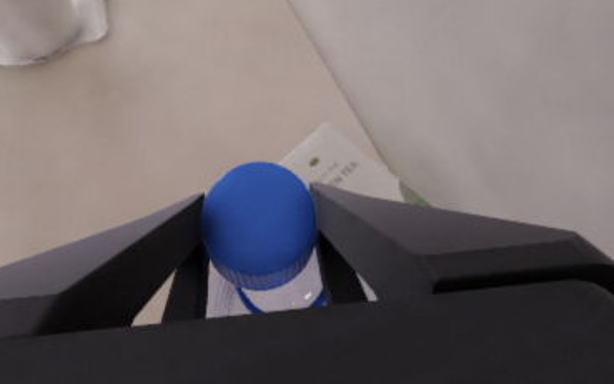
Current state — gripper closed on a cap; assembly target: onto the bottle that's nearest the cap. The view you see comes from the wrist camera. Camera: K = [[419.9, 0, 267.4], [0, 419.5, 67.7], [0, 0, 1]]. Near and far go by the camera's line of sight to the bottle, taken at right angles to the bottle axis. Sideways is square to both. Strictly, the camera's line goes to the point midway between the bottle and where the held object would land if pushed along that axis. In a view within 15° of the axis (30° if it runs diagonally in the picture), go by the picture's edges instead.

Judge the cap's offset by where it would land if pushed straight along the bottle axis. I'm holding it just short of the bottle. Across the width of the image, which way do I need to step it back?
To the right.
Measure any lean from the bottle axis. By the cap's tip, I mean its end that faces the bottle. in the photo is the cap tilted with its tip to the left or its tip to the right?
left
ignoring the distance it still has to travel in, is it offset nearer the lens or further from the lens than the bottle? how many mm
further from the lens, 5 mm
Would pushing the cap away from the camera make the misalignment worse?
Yes
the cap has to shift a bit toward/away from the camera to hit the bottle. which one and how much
toward, 5 mm
